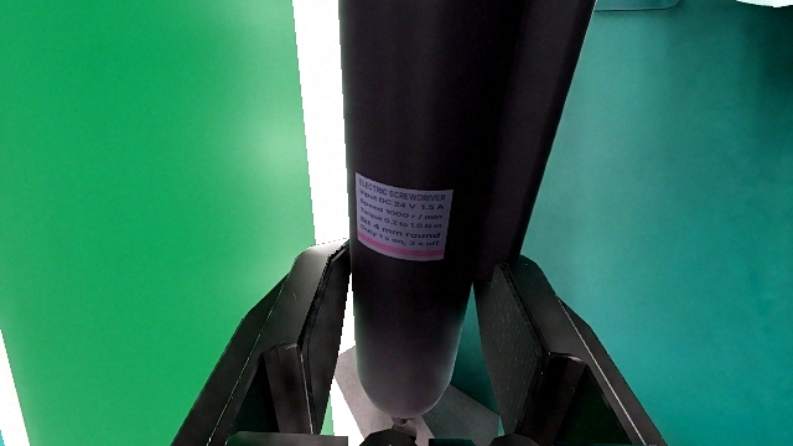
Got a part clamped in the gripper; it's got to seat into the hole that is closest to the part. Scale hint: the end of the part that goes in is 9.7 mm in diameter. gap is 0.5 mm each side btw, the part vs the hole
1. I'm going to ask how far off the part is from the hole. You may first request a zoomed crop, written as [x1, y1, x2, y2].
[340, 316, 470, 446]
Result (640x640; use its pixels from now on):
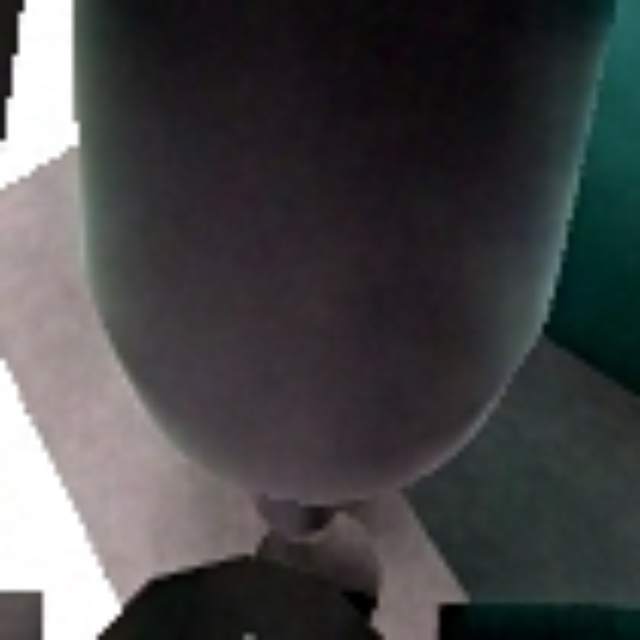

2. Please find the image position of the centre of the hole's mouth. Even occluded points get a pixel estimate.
[315, 576]

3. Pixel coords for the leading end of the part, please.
[297, 484]

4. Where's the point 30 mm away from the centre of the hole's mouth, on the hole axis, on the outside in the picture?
[261, 406]

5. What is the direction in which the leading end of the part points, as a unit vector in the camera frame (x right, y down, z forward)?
[-0.04, 0.83, 0.56]

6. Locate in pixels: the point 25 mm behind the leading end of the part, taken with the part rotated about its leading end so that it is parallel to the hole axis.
[252, 339]

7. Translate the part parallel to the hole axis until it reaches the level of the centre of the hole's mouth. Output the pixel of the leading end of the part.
[299, 491]

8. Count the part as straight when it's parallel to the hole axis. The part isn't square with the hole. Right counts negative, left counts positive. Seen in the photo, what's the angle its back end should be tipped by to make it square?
11°

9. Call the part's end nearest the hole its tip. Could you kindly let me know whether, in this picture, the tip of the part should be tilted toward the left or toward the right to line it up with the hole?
The tip should be tilted toward the right.

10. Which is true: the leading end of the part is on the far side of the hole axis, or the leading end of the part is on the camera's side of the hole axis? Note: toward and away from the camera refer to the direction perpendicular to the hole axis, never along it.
Far side

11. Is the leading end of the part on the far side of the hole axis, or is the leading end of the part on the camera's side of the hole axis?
Far side

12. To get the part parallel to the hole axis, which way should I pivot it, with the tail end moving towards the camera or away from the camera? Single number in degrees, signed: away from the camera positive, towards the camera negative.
-1

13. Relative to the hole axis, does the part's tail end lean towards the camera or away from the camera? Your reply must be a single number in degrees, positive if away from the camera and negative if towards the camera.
1
